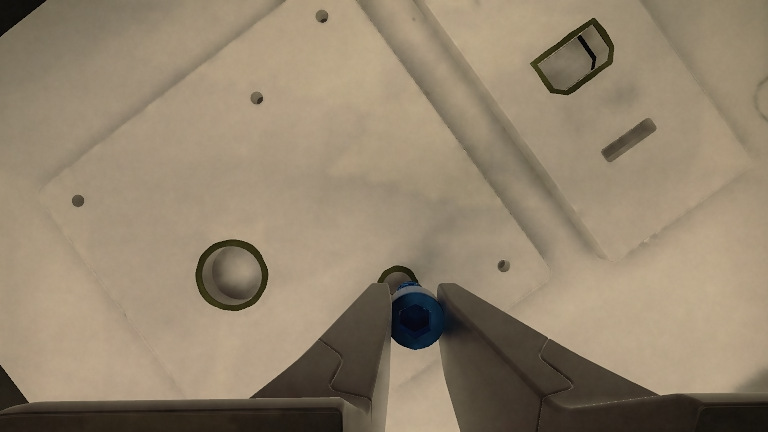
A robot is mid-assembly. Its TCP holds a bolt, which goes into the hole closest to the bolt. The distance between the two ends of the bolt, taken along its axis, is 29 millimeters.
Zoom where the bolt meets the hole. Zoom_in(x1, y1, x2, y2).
zoom_in(340, 240, 450, 350)
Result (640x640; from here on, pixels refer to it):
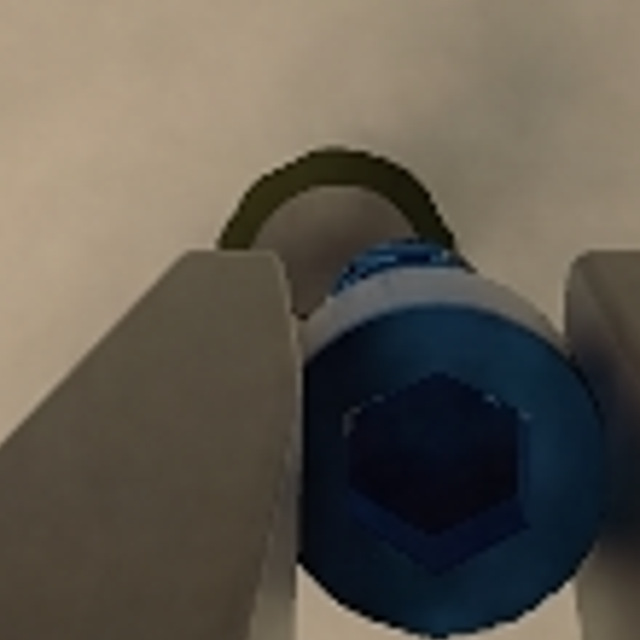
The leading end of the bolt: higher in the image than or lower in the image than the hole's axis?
Lower
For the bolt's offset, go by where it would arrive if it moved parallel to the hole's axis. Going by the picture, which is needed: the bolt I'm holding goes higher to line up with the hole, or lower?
higher
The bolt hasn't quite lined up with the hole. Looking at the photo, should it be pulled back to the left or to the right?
It should be pulled back to the left.
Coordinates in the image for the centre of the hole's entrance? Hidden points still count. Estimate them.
(335, 273)
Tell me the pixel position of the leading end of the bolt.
(410, 323)
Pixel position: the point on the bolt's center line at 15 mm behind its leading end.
(424, 394)
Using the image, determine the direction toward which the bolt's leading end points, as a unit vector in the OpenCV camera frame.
[0.02, -0.02, 1.00]
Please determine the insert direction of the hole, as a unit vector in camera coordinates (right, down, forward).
[0.02, -0.04, 1.00]
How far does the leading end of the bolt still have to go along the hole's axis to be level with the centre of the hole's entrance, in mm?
Can't tell exactly when looking along the axis: about 5 to 20 mm. A side view would help.
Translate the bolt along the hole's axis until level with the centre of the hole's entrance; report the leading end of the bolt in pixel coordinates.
(404, 292)
